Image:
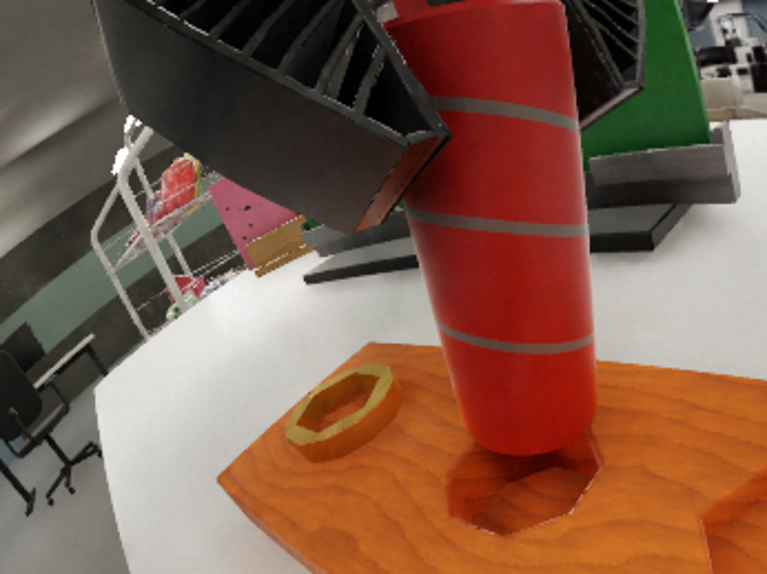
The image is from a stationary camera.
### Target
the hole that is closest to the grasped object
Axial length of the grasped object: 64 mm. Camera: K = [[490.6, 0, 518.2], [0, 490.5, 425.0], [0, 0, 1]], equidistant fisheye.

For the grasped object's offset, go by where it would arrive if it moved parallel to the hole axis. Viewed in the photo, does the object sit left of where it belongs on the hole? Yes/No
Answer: No
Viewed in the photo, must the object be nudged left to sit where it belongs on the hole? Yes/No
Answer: Yes
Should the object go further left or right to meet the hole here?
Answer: left
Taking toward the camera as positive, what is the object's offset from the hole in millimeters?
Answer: -8 mm
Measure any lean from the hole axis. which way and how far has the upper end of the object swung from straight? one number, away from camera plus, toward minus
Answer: -8°
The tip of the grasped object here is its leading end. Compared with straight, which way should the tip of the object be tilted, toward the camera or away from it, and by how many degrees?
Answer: Toward the camera, 8°
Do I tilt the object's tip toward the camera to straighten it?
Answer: Yes.
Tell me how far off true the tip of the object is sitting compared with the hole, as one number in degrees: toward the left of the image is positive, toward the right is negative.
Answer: 8°
